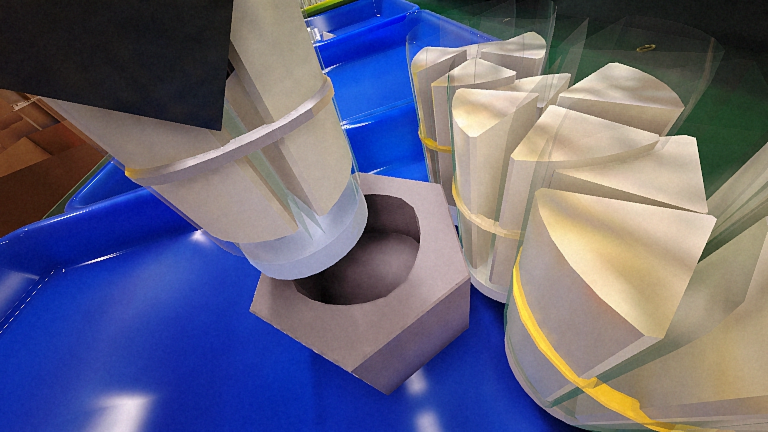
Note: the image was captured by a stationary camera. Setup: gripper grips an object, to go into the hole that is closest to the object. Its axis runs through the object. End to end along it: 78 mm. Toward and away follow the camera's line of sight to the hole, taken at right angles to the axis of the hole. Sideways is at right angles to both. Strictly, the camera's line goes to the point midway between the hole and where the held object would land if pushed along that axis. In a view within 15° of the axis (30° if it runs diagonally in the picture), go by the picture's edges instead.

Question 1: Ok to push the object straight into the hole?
No. Move the object 9 mm right and 7 mm towards the camera. Then push it straight in.
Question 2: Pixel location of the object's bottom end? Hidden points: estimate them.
[311, 227]
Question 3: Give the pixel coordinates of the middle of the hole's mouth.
[354, 240]
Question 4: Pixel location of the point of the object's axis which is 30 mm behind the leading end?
[252, 141]
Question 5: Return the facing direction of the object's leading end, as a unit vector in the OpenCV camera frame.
[0.23, 0.67, 0.70]
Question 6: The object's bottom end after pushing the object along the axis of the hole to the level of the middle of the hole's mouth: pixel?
[322, 242]
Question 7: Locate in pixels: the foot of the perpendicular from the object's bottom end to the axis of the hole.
[345, 224]
